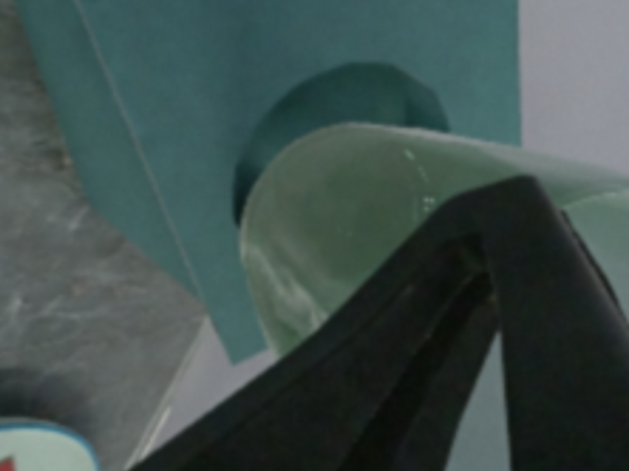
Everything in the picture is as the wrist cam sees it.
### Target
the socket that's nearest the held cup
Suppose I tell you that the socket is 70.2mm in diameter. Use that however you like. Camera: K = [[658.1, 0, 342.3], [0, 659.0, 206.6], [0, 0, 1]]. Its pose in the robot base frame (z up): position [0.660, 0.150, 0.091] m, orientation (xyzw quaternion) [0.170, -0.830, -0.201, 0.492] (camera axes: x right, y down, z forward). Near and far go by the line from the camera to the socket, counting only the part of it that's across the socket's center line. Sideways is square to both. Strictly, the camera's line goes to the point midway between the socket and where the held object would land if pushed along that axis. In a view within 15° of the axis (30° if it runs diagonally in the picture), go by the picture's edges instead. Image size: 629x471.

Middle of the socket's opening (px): [349, 180]
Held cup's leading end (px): [339, 224]
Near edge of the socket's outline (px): [276, 100]
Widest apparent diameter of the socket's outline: 244 px
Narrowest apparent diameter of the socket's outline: 191 px
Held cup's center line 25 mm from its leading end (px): [380, 259]
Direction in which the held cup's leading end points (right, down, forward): [-0.42, -0.33, 0.84]
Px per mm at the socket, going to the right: 3.4
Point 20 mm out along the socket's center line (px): [382, 213]
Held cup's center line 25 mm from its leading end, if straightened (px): [381, 272]
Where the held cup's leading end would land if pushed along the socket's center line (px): [329, 213]

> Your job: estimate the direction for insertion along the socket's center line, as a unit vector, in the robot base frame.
[-0.44, -0.06, -0.89]

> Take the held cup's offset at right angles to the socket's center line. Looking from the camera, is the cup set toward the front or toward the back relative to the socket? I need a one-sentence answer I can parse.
It is set toward the back.

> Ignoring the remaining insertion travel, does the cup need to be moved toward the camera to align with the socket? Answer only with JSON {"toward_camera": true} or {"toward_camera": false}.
{"toward_camera": true}

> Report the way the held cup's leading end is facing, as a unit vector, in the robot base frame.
[-0.52, 0.06, -0.85]

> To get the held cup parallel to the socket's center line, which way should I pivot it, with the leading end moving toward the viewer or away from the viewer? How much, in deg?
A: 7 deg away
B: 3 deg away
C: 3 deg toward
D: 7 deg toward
D

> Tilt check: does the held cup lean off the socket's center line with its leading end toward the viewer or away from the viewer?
Away
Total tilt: 9 deg
